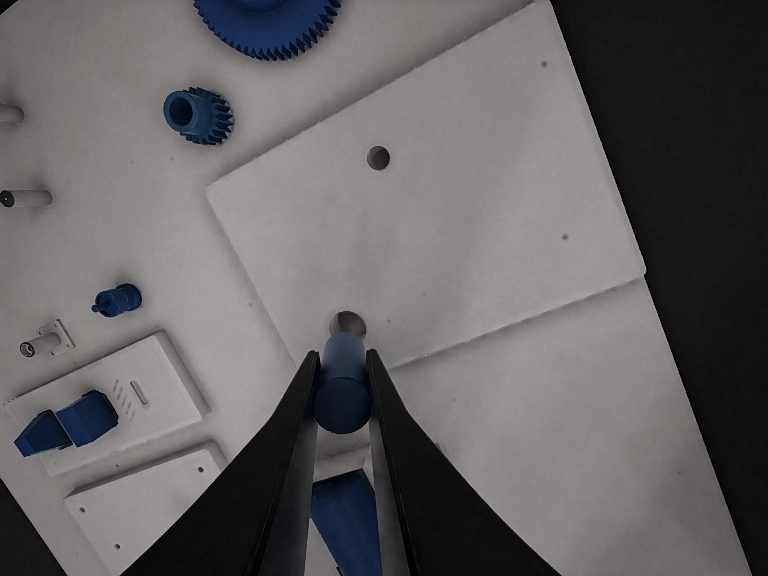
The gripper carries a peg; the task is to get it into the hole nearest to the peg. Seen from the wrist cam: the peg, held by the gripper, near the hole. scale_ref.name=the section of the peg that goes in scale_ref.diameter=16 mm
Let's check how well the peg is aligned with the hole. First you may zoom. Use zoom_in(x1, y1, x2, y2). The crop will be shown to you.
zoom_in(240, 290, 450, 500)
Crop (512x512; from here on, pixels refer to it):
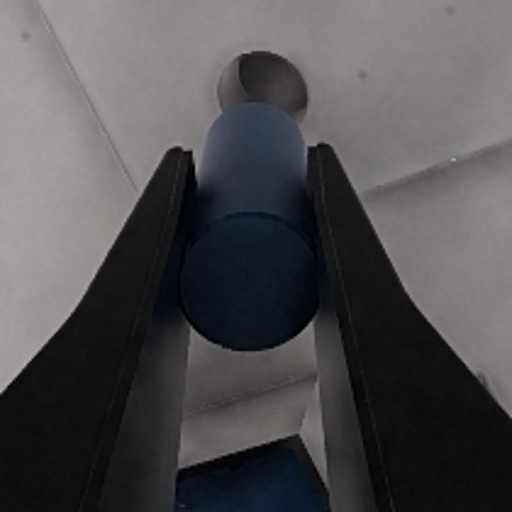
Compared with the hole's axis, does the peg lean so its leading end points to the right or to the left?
left
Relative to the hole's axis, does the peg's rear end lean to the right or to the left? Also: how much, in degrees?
14.8° right
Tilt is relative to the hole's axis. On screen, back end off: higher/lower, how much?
Higher, 6.3°
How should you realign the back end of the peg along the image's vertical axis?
Tilt it down
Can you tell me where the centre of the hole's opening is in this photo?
(262, 96)
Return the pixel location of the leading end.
(254, 151)
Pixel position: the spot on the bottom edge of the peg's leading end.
(255, 200)
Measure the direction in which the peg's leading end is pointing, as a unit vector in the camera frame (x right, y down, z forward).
[-0.09, -0.14, 0.99]
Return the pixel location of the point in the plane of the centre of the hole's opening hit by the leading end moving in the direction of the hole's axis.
(289, 98)
